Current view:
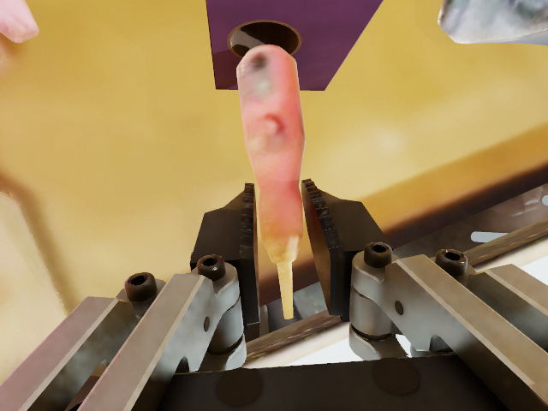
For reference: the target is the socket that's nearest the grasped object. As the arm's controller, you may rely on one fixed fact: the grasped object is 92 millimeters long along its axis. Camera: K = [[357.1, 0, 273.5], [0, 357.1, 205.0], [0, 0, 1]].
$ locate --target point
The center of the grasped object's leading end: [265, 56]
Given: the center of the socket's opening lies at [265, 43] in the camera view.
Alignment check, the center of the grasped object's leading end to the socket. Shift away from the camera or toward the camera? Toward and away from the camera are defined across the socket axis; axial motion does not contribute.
Toward
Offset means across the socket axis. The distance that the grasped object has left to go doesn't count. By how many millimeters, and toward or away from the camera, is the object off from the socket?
3 mm away from the camera.
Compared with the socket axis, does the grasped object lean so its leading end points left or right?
Left
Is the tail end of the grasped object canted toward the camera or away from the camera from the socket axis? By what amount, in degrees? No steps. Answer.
1° toward
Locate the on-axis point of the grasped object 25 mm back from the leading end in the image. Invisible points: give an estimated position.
[272, 123]
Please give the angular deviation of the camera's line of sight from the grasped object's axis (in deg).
62
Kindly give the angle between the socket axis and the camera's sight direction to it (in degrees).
61
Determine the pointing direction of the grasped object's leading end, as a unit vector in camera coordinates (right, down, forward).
[-0.10, -0.99, 0.09]
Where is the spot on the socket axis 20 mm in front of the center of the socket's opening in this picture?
[267, 99]
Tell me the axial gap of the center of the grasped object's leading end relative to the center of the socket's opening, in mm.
3
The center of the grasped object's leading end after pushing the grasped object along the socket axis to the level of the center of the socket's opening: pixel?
[265, 48]
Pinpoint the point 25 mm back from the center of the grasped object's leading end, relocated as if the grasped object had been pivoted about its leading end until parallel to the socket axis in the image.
[267, 124]
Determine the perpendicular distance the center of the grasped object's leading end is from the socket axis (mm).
3
